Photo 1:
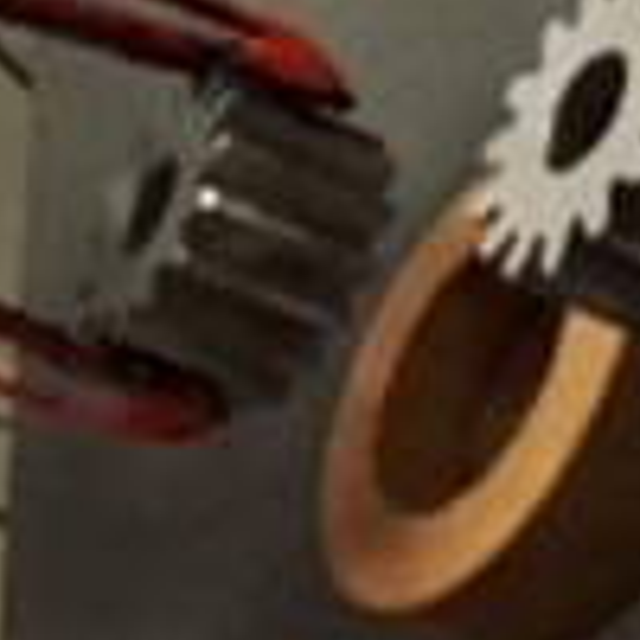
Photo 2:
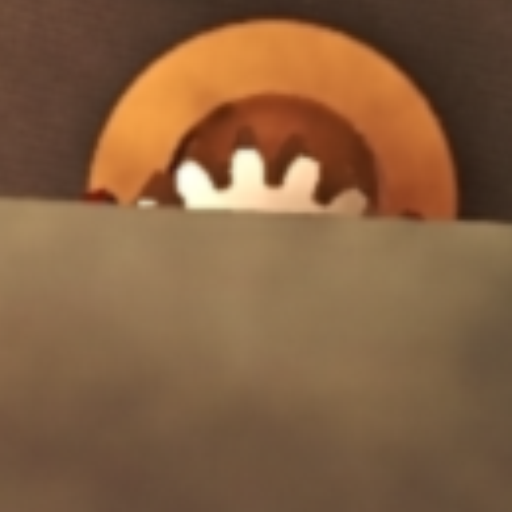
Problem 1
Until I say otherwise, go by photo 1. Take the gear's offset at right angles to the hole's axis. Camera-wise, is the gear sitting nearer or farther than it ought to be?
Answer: farther
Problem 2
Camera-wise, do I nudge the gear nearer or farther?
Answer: nearer
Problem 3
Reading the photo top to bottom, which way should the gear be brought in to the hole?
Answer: Toward the bottom
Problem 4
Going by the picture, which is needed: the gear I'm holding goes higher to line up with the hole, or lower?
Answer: lower
